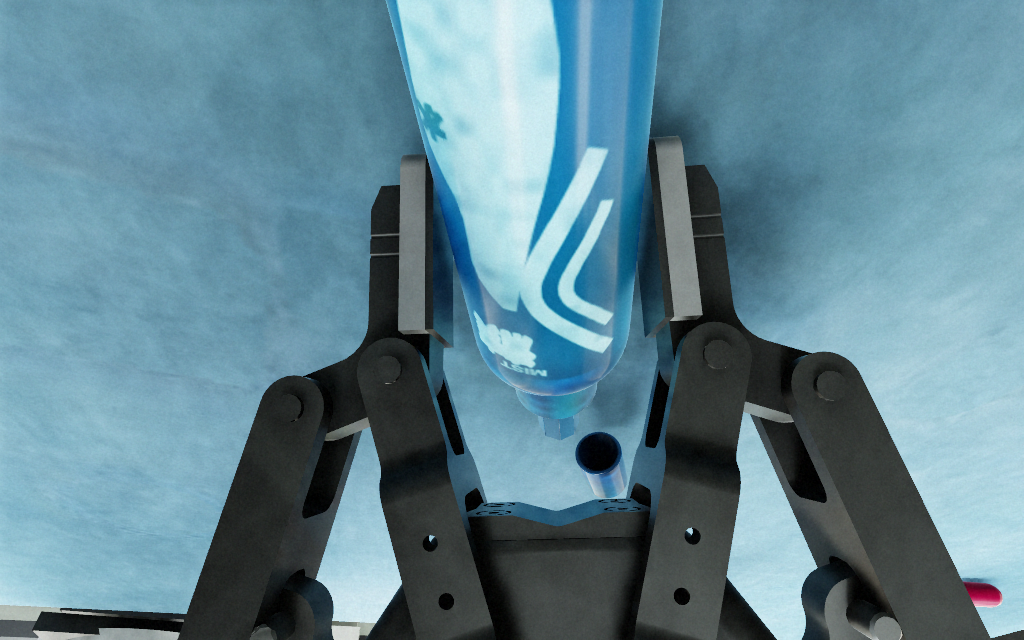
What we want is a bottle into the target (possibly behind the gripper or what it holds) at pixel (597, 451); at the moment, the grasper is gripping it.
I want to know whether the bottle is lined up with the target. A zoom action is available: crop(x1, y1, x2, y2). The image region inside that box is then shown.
crop(470, 330, 660, 520)
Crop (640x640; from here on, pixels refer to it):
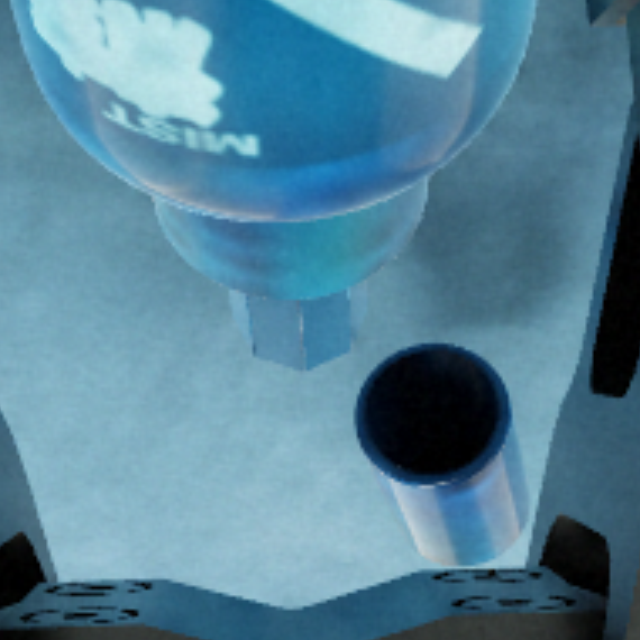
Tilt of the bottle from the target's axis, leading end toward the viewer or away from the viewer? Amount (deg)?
3° away
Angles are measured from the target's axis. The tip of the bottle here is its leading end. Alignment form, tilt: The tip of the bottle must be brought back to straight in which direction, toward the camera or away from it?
The tip must be brought back 3° toward the camera.
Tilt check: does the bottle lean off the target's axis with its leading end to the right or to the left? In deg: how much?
9° left
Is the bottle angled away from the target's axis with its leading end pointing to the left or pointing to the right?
Left
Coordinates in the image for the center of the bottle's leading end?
(299, 310)
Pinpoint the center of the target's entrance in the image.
(430, 410)
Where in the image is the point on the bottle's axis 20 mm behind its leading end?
(291, 205)
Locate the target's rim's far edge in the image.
(408, 354)
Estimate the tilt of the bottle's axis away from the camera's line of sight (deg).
29
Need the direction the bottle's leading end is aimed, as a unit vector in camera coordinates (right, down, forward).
[0.11, 0.63, 0.77]
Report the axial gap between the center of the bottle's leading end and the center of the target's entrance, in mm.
31
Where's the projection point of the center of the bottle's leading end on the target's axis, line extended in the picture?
(384, 272)
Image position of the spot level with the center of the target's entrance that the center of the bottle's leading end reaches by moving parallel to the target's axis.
(355, 444)
